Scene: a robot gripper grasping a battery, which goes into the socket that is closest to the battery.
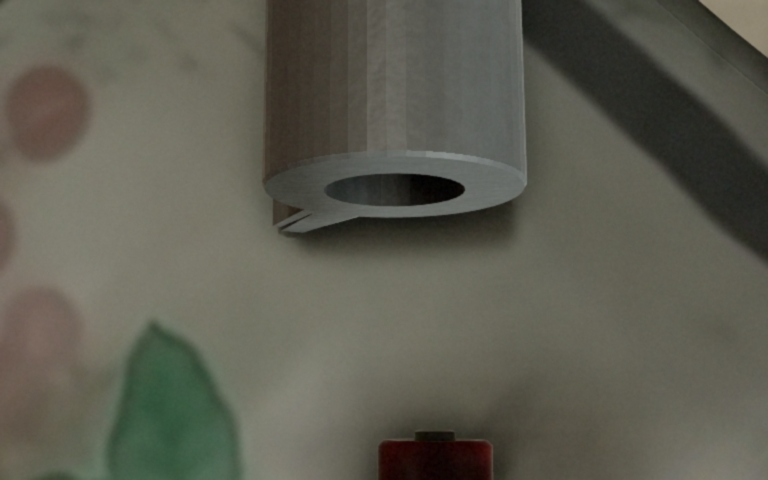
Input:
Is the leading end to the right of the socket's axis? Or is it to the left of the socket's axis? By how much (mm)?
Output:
4.8 mm right
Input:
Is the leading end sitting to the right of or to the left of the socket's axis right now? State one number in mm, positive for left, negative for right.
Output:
-4.8
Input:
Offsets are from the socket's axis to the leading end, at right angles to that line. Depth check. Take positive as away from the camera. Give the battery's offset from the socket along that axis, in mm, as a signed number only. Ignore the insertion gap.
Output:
+1.5
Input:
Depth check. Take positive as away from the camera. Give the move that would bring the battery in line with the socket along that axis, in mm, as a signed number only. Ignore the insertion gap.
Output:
-1.5
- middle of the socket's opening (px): [394, 191]
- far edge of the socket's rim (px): [395, 206]
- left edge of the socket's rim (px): [323, 191]
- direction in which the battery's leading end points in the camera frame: [0.00, -0.98, 0.18]
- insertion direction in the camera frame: [0.00, -0.98, 0.18]
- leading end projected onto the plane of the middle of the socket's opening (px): [431, 193]
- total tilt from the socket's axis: 0 deg
